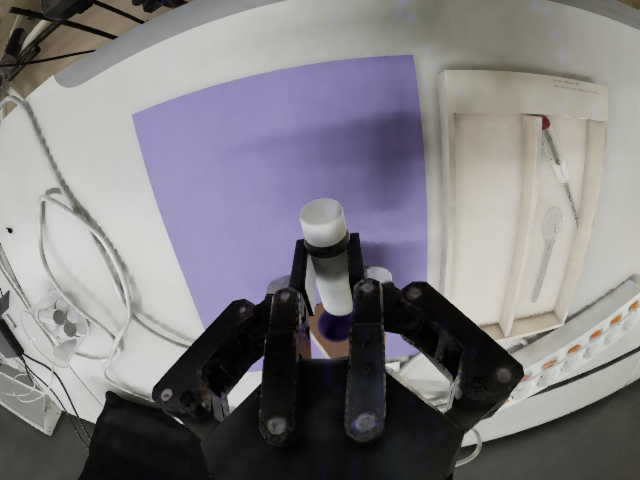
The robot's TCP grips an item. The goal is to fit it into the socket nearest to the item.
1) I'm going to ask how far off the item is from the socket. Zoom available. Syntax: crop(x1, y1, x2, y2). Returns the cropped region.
crop(260, 180, 450, 370)
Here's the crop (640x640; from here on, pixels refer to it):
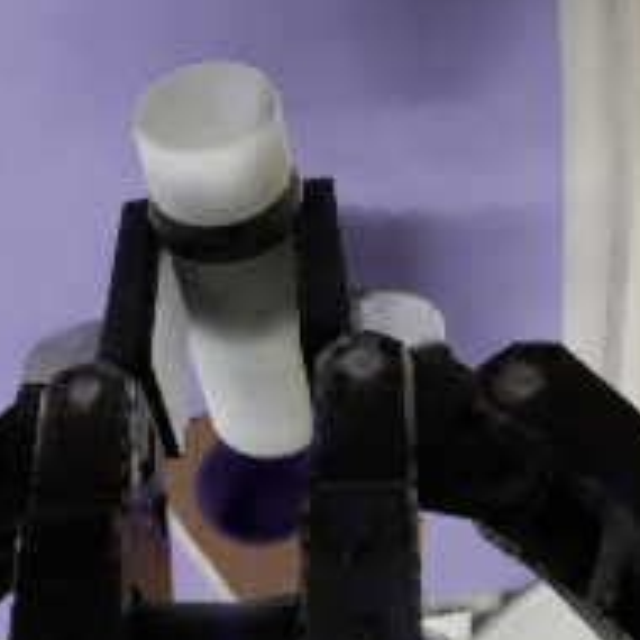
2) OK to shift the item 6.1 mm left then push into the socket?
Not yet. Swing the item's tail end 6° towards the camera, pivoting on its leading end. Then make that move, and slide it straight in.
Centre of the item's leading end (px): [273, 411]
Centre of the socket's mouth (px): [262, 482]
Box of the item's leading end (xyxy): [214, 364, 332, 462]
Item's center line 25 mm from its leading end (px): [256, 334]
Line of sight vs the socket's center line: 24°
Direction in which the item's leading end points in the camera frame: [0.18, 0.70, 0.69]
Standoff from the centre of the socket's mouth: 30.6 mm
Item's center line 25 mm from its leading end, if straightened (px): [257, 346]
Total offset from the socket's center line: 6.1 mm
